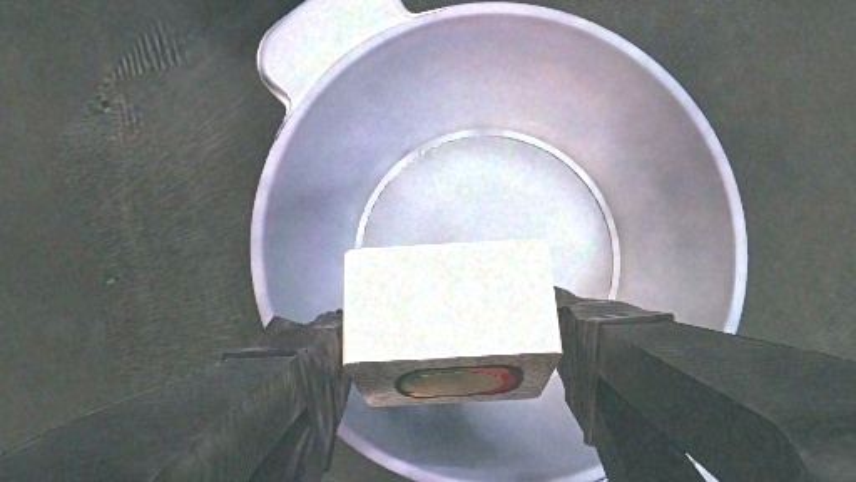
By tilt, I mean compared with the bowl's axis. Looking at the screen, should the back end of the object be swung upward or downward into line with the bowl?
downward
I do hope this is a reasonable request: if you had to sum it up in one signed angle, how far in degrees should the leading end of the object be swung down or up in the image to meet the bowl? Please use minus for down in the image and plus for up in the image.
+20°
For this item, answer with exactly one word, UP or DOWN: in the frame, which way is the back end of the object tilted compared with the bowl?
UP
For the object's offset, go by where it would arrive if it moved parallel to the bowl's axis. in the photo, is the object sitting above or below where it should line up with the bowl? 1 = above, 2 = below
2
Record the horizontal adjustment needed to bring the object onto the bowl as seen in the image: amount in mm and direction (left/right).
11.4 mm right
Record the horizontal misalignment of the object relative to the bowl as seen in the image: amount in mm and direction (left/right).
11.4 mm left
